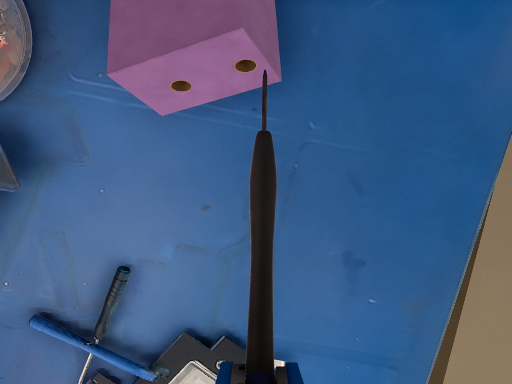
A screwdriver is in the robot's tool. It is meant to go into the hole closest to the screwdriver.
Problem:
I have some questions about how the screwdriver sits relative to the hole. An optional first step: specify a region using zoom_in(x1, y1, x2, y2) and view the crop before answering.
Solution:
zoom_in(190, 20, 320, 150)
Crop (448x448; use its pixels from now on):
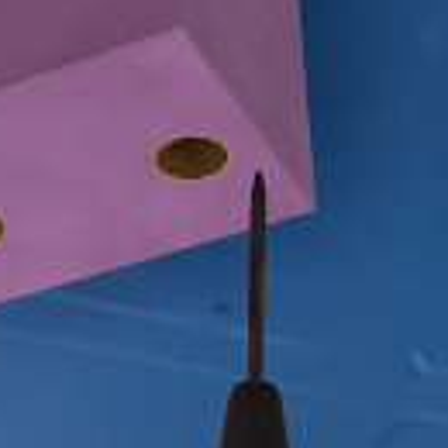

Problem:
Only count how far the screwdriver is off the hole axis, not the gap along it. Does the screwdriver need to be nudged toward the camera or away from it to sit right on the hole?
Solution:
Away from it

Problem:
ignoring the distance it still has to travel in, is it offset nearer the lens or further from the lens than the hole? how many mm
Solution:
nearer the lens, 2.3 mm

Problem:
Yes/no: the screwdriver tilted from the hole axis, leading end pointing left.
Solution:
No

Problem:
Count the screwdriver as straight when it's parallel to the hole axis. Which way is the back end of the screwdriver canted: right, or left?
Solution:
It's canted left.

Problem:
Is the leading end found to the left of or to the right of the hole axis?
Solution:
Right
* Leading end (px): (259, 171)
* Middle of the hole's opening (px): (191, 158)
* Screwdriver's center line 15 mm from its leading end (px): (256, 298)
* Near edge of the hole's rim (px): (189, 137)
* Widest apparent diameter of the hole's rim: 71 px
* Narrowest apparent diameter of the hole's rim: 42 px
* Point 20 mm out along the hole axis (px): (201, 324)
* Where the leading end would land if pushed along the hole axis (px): (256, 141)
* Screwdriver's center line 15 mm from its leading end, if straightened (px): (268, 298)
